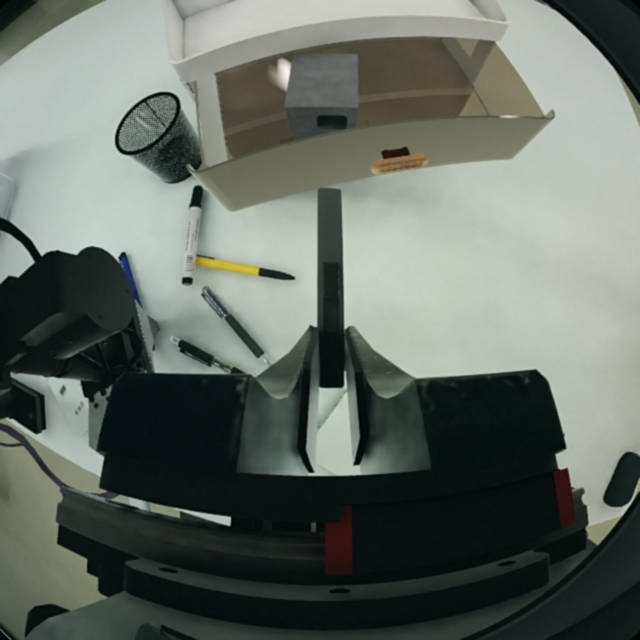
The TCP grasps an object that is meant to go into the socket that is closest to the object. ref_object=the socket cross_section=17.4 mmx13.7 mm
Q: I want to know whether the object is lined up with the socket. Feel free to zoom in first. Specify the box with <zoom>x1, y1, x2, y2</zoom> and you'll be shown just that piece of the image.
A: <zoom>200, 90, 430, 320</zoom>
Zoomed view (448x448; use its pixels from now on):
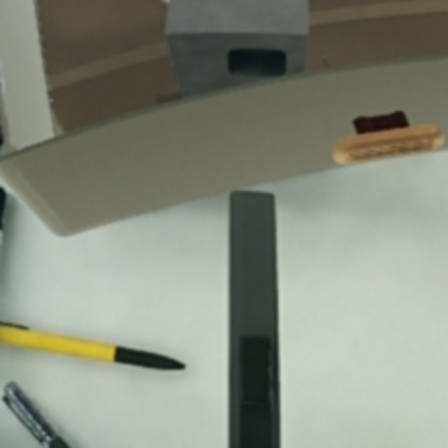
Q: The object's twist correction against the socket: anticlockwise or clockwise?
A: The twist correction is anticlockwise.
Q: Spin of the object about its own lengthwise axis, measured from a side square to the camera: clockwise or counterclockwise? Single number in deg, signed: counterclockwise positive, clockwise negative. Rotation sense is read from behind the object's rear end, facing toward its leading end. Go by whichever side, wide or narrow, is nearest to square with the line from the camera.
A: -5
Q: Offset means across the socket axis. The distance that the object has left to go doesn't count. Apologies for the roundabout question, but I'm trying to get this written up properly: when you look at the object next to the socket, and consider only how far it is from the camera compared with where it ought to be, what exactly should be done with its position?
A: Move it closer to the camera
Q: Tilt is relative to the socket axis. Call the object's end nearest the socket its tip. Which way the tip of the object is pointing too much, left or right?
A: It points too much to the left.
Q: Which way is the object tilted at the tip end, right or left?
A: Left
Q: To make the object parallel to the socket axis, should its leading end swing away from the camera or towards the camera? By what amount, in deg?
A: towards, 5 deg
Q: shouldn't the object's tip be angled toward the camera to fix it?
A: yes
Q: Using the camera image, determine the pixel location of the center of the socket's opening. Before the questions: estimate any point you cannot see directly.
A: [256, 63]
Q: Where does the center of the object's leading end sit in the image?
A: [251, 196]
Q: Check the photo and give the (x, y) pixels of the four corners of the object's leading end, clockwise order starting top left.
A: [229, 187], [275, 189], [271, 204], [227, 203]
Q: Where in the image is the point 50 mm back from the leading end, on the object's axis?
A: [252, 364]
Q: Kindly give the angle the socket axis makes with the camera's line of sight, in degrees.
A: 51 deg
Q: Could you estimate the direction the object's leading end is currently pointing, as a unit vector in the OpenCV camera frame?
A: [0.00, -0.99, 0.11]
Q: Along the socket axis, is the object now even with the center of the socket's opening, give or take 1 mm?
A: no
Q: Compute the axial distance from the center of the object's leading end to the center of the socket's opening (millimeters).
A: 41.8 mm
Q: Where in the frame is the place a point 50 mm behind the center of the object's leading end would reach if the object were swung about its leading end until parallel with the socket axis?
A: [242, 367]
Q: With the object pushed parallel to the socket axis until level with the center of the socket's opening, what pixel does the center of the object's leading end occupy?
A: [256, 81]
